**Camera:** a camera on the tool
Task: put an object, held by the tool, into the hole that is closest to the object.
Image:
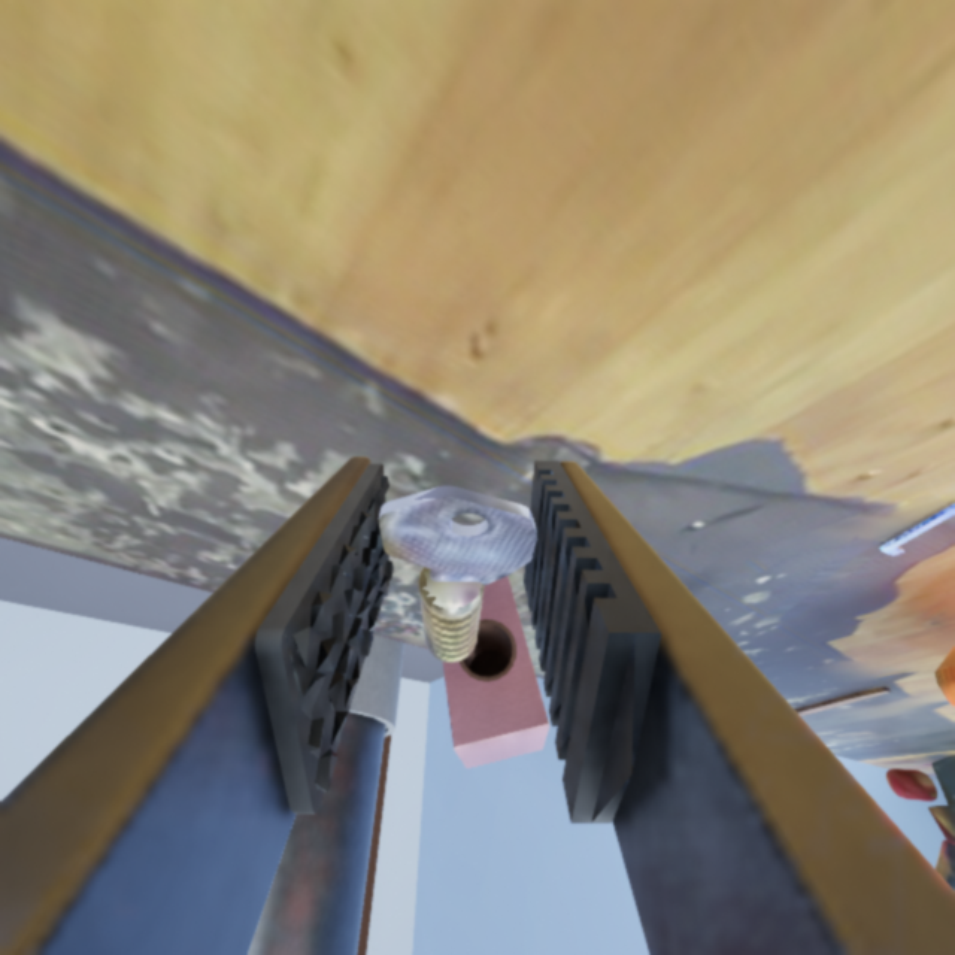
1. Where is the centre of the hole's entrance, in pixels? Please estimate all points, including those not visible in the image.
x=486, y=648
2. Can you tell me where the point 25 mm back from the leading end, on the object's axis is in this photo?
x=451, y=588
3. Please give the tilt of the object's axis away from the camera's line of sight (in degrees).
20
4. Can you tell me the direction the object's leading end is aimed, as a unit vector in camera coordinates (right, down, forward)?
[-0.05, 0.66, 0.75]
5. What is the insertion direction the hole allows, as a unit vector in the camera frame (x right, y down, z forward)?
[0.07, 0.67, 0.74]
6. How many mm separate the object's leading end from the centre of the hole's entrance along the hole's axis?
33.6 mm
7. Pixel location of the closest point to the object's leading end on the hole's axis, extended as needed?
x=479, y=600
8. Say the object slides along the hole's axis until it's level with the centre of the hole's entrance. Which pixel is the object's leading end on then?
x=464, y=679
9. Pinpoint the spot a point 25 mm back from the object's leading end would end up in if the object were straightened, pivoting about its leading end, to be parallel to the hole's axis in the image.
x=435, y=587
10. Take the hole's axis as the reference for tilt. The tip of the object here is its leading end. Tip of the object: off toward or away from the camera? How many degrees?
Away, 2°
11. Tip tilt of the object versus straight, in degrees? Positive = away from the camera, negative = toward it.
+2°
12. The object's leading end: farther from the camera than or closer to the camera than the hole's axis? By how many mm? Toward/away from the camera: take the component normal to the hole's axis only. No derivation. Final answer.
7.0 mm closer
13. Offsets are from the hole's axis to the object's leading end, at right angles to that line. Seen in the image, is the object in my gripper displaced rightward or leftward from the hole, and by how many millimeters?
Leftward, 8.6 mm
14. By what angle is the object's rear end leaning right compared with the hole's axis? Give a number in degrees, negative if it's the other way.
+7
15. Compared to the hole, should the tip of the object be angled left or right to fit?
Right.
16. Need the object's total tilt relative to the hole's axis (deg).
7
